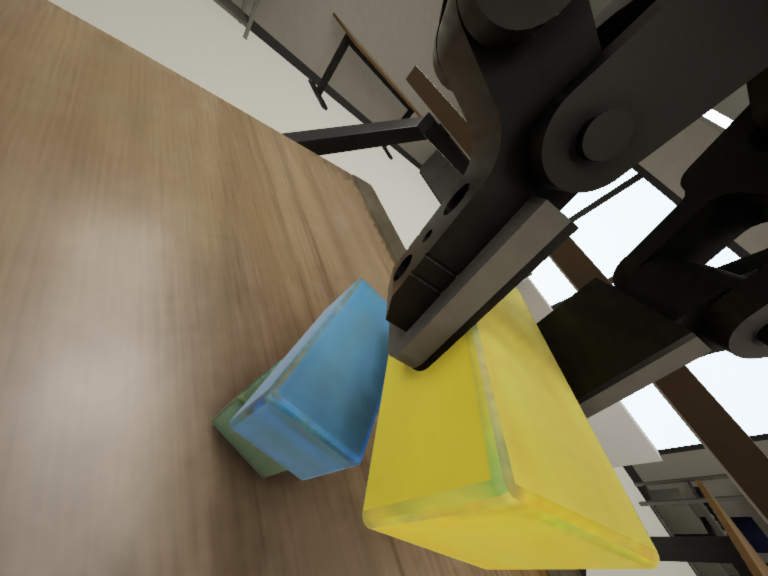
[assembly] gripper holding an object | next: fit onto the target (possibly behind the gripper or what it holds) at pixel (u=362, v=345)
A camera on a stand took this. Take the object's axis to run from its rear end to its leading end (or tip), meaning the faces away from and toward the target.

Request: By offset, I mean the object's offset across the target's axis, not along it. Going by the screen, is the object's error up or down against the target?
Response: The error is down on the screen.

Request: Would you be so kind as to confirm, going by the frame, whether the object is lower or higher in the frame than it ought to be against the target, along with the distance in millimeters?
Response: Lower, 20.9 mm

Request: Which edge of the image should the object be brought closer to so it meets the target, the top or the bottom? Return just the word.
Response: top

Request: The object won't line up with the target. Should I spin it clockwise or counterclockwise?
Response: Spin it 9° clockwise.

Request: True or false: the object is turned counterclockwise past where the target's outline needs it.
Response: True

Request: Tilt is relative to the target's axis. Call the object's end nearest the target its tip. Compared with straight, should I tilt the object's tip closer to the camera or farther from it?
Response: Closer to the camera.

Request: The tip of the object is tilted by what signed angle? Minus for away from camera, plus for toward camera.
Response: -5°

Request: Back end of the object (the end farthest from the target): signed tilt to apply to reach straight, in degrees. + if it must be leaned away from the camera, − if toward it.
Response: 5°

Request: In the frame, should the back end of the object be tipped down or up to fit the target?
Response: down
